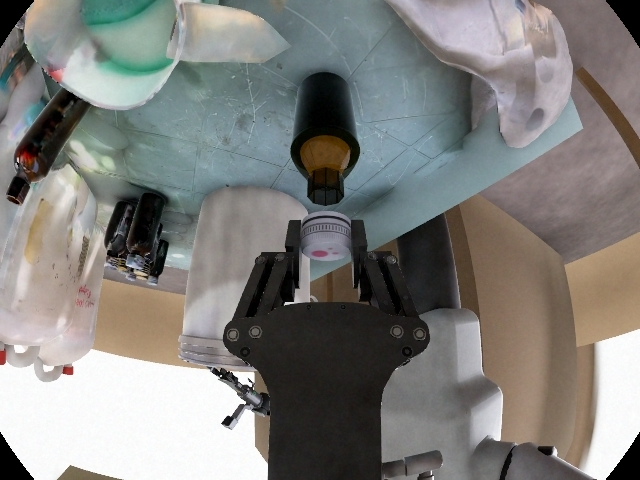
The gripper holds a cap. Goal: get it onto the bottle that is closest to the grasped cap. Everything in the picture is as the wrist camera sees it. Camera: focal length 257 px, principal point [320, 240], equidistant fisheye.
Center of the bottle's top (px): [325, 196]
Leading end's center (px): [326, 223]
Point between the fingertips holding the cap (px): [326, 229]
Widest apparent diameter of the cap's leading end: 49 px
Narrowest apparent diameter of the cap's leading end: 24 px
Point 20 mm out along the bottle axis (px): [326, 224]
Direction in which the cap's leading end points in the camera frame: [0.01, -0.90, 0.43]
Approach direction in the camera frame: [0.00, -0.92, 0.39]

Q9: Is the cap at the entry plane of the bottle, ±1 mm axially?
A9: No

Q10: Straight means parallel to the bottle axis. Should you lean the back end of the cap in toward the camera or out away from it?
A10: away

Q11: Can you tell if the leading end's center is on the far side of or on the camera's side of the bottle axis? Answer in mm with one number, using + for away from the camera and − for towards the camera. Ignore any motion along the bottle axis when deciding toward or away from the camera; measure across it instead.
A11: -2

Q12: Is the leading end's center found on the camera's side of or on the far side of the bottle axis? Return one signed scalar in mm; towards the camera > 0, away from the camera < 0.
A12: 2
